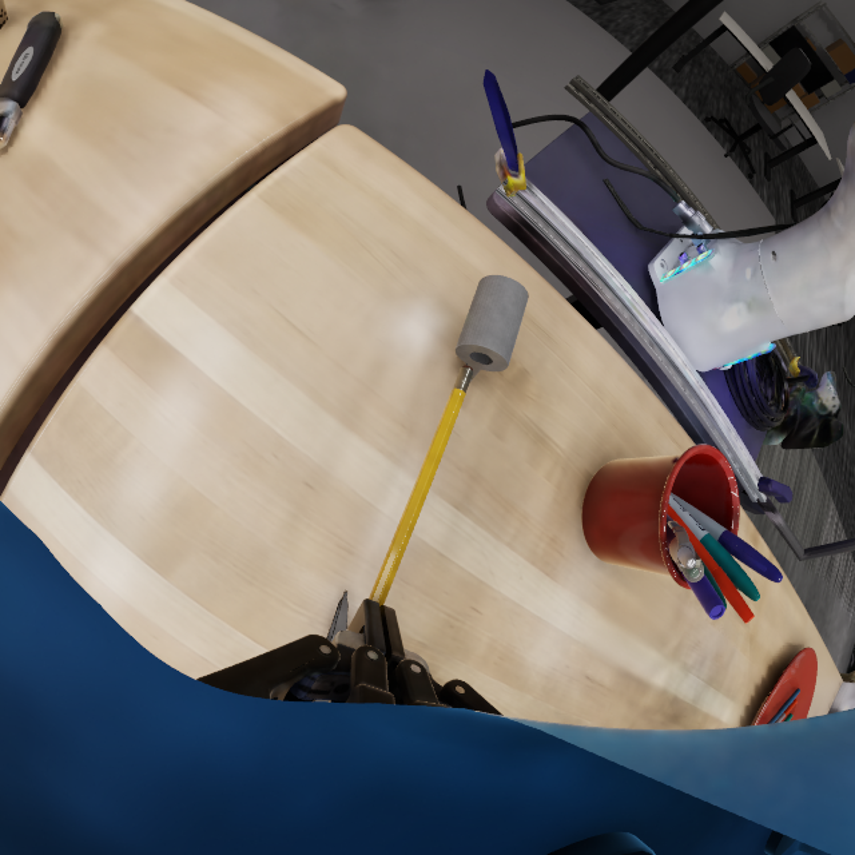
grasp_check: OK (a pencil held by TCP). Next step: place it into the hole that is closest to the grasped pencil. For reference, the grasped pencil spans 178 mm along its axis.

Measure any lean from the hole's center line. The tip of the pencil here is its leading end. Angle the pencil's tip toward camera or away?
toward

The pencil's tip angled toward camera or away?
away

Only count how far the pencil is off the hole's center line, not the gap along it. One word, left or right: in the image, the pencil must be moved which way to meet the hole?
right

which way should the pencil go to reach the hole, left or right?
right

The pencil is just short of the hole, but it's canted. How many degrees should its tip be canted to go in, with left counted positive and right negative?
+2°

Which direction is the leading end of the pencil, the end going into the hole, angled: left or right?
right
